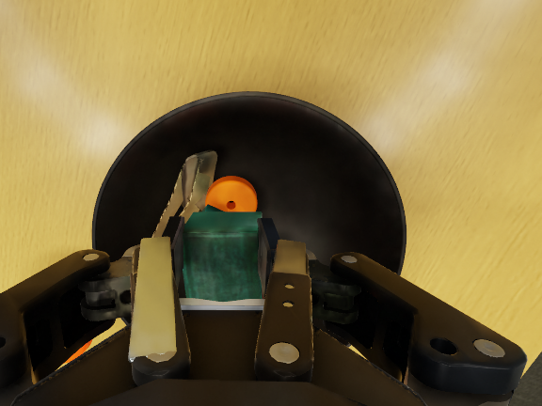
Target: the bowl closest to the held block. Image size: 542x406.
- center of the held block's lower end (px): (229, 245)
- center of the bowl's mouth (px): (245, 257)
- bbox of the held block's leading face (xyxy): [193, 209, 265, 278]
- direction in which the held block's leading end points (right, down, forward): [0.11, -0.34, 0.93]
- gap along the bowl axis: 5 mm
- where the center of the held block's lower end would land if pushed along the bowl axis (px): (230, 241)
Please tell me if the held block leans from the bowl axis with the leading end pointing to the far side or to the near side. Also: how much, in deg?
1.5 deg to the far side
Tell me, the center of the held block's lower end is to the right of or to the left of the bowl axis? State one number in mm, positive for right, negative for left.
-9
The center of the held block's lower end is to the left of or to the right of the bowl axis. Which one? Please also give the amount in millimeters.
9 mm left
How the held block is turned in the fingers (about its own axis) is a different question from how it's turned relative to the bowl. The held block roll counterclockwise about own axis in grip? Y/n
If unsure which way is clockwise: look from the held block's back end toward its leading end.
yes
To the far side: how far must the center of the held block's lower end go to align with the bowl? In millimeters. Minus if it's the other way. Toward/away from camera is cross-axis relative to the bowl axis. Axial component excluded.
+9
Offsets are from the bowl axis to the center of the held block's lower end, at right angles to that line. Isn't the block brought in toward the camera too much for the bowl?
Yes
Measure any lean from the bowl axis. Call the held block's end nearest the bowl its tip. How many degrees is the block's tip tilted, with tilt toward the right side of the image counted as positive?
3.4°
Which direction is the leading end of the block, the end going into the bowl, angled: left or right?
right
